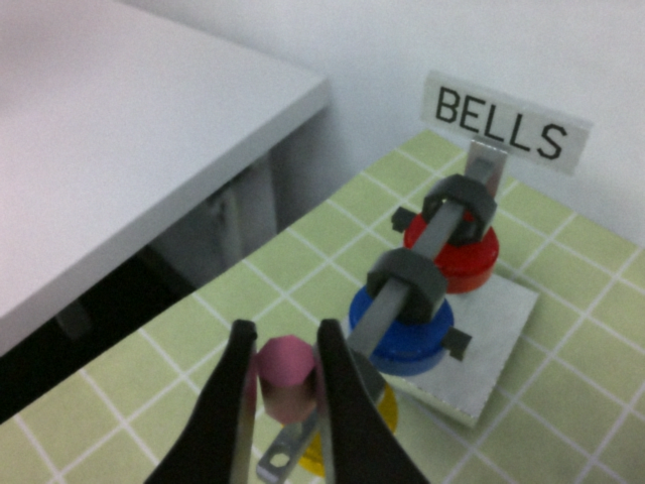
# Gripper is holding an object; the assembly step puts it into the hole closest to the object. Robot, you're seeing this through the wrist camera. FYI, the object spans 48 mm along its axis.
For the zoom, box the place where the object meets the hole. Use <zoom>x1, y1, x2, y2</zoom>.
<zoom>230, 364, 350, 484</zoom>
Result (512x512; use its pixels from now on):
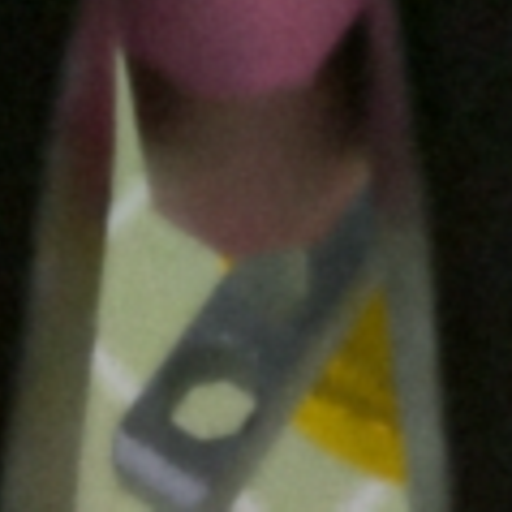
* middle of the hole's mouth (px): (211, 391)
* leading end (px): (275, 312)
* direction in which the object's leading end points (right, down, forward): [0.01, 0.66, 0.75]
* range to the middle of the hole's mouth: 20.3 cm
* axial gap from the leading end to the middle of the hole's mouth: 2 mm
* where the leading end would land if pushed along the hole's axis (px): (276, 322)
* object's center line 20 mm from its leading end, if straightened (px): (263, 191)
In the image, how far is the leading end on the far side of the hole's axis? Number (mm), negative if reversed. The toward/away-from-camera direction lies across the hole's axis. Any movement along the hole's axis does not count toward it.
4
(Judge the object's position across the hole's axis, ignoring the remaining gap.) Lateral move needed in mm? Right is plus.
-5 mm
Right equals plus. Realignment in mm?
-5 mm
